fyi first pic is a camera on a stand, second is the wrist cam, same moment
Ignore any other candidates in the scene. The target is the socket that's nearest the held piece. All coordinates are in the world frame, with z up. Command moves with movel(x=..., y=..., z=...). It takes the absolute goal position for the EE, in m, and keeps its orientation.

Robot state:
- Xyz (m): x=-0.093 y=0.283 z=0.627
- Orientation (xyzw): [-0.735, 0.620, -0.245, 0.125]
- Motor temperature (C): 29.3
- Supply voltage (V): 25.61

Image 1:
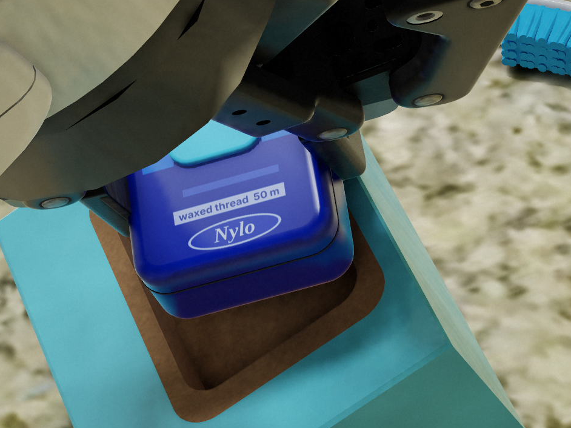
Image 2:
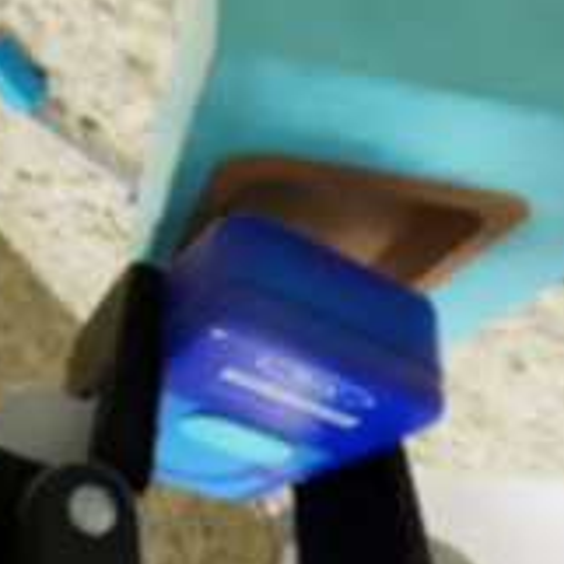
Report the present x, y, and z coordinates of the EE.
x=-0.093 y=0.283 z=0.627
